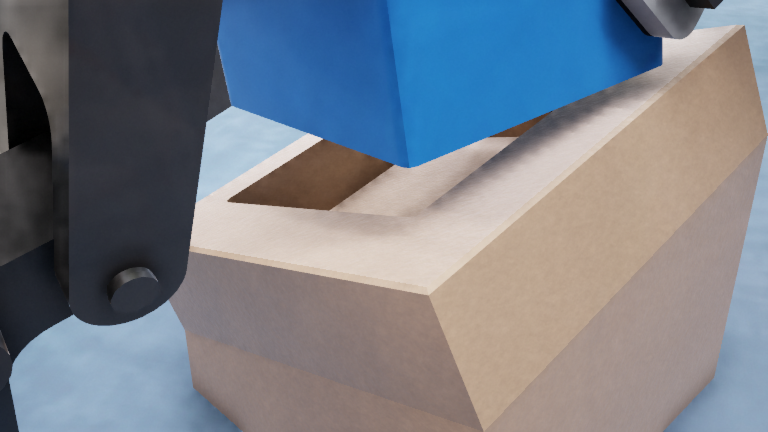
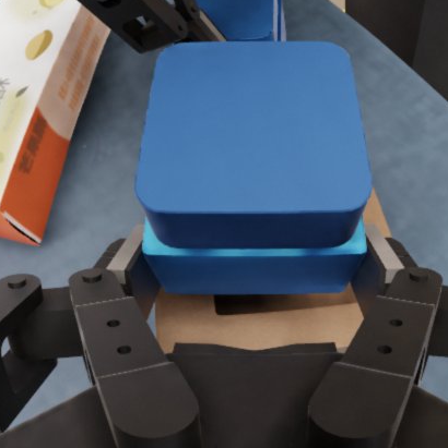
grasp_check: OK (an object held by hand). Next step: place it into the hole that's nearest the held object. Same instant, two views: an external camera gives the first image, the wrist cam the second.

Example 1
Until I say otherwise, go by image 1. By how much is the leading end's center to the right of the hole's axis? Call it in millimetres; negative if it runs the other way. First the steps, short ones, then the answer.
Leading end at [436, 85], hole at [411, 135]
Gap along the axis ≈ 12.1 mm
Pushed straight in, it lands at [455, 138]
Its miss has a component of 39.7 px to the right
Scale that way ≈ 4.63 px/mm
Offset = 39.7 / 4.63 = 8.6 mm
So: 8.6

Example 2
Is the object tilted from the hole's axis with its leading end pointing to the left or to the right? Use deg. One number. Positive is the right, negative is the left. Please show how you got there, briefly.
Leading end at [436, 85]
10 mm back along its center line: [430, 36]
If it were straight, that would be at [419, 39]
The difference has a component of 11.1 px to the right
At about 5.06 px/mm, that's 11.1 / 5.06 = 2.2 mm
Its rear end leans asin(2.2 / 10) = 13° that way, so its leading end points to the left
So: -13

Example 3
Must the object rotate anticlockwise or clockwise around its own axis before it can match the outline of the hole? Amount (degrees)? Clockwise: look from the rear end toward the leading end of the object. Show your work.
Across its leading end, its midline runs from [304, 132] to [545, 45]
Matched to the hole, that would run from [318, 136] to [531, 44]
So it's rolled about 8° clockwise
So: anticlockwise, 8°

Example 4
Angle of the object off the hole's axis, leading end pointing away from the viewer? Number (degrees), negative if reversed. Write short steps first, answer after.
Leading end at [436, 85]
10 mm back along its center line: [430, 36]
If it were straight, that would be at [419, 39]
The difference has a component of 0.5 px toward the viewer
At about 0.99 px/mm, that's 0.5 / 0.99 = 0.5 mm
Its rear end leans asin(0.5 / 10) = 3° that way, so its leading end points away from the viewer
So: 3

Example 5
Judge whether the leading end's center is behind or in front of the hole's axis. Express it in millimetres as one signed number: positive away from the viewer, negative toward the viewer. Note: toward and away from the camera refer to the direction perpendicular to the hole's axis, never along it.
-13.4
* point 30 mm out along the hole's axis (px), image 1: [363, 8]
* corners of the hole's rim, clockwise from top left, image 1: [223, 201], [410, 83], [615, 63], [413, 217]
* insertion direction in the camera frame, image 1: [0.35, 0.86, 0.36]
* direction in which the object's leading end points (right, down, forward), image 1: [0.14, 0.90, 0.42]
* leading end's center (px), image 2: [254, 213]
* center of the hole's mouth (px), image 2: [289, 234]
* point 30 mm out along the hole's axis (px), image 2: [307, 187]
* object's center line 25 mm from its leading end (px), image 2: [254, 179]
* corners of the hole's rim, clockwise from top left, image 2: [201, 172], [344, 170], [386, 298], [215, 315]
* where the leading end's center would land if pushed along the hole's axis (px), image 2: [250, 231]

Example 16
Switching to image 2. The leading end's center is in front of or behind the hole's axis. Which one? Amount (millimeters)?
in front, 4.5 mm

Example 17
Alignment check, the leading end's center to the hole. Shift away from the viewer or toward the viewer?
away

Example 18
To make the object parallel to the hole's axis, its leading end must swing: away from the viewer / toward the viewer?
toward

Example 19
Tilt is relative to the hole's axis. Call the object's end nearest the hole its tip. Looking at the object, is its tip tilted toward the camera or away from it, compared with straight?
away
